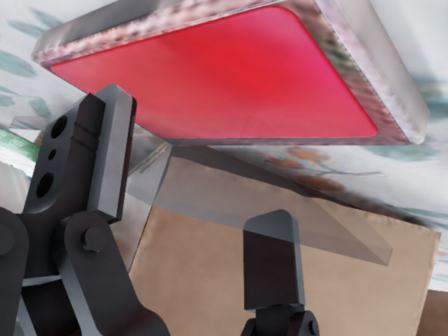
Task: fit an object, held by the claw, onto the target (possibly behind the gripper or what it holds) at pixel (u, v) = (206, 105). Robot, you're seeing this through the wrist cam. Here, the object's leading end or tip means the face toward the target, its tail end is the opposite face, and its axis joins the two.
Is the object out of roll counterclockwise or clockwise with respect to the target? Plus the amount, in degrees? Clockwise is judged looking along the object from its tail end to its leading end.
Counterclockwise, 1°
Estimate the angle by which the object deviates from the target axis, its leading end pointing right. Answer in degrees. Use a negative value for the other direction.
5
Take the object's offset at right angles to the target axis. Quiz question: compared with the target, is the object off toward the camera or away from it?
Away from it
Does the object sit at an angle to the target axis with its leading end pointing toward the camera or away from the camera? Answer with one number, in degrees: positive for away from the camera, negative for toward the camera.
0
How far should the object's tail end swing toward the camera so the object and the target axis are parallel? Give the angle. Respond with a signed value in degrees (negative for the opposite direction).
0
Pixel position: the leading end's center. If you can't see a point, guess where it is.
[182, 176]
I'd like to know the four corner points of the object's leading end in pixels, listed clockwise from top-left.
[11, 116], [258, 114], [401, 254], [157, 197]
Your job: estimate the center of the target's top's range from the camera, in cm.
15.3 cm
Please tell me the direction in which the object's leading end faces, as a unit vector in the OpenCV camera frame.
[0.37, -0.90, 0.20]
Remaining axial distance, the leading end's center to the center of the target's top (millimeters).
27.1 mm
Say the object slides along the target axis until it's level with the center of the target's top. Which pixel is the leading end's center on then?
[204, 109]
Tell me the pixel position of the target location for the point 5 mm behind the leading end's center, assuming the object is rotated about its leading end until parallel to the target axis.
[178, 189]
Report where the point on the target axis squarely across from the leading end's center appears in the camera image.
[183, 174]
